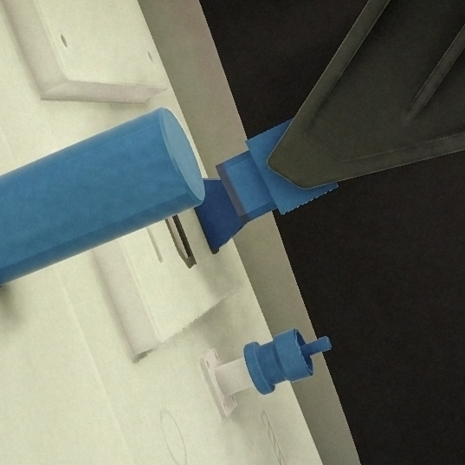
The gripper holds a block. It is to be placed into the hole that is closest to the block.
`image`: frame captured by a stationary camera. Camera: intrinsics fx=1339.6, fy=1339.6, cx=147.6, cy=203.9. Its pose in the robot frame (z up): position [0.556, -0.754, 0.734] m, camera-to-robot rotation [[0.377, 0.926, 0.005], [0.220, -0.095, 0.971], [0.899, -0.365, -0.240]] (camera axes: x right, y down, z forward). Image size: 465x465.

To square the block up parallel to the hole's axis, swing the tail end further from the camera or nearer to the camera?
nearer
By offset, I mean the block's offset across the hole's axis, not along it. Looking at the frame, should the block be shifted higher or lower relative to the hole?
Lower
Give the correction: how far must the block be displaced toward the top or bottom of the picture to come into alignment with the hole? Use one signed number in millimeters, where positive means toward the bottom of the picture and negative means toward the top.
+2.2 mm
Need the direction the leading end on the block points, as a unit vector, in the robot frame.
[0.07, -0.08, -0.99]
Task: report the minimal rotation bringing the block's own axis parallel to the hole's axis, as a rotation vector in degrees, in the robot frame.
[5, 4, 0]
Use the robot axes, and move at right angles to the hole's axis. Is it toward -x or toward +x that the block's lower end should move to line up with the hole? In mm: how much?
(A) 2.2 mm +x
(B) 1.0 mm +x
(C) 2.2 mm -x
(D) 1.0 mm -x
A
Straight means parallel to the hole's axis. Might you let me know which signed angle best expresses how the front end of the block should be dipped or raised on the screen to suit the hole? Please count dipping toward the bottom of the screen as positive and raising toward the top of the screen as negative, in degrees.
-4°
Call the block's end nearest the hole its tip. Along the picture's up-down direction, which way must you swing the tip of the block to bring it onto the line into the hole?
Upward
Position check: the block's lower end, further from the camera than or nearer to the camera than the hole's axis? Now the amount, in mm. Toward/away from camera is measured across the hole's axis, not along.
0.5 mm nearer
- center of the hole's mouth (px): (174, 225)
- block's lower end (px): (230, 194)
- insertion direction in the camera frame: [-0.90, 0.37, 0.24]
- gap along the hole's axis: 17.1 mm
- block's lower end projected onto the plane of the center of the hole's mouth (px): (171, 218)
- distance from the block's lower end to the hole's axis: 2.2 mm
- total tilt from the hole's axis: 6°
